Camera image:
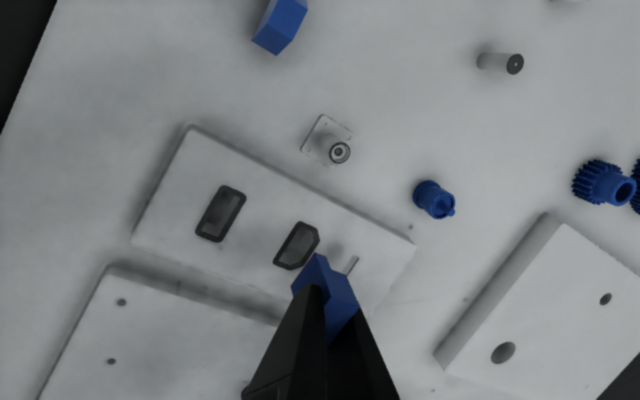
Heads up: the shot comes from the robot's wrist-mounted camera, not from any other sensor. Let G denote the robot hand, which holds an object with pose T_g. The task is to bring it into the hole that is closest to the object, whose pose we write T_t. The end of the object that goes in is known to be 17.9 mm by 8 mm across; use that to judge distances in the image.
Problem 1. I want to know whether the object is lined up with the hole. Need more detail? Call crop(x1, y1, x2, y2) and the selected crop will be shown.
crop(220, 190, 370, 340)
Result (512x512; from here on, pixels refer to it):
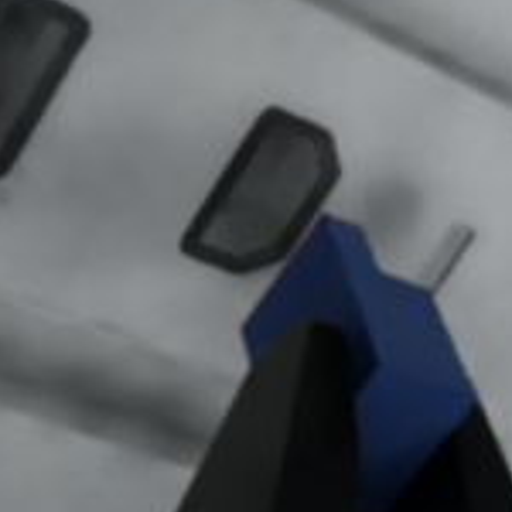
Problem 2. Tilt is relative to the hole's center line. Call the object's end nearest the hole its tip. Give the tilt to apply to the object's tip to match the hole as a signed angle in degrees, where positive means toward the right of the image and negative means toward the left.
-4°
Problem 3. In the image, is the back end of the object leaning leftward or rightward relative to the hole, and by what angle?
Leftward, 4°
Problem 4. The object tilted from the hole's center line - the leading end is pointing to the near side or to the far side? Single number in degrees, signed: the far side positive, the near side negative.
-5
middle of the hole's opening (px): (267, 197)
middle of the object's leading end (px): (309, 280)
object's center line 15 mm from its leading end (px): (340, 372)
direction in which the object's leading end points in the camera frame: [-0.24, -0.48, 0.85]
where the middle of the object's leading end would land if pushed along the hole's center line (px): (271, 197)
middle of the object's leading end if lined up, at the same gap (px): (305, 281)
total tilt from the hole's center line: 6 degrees
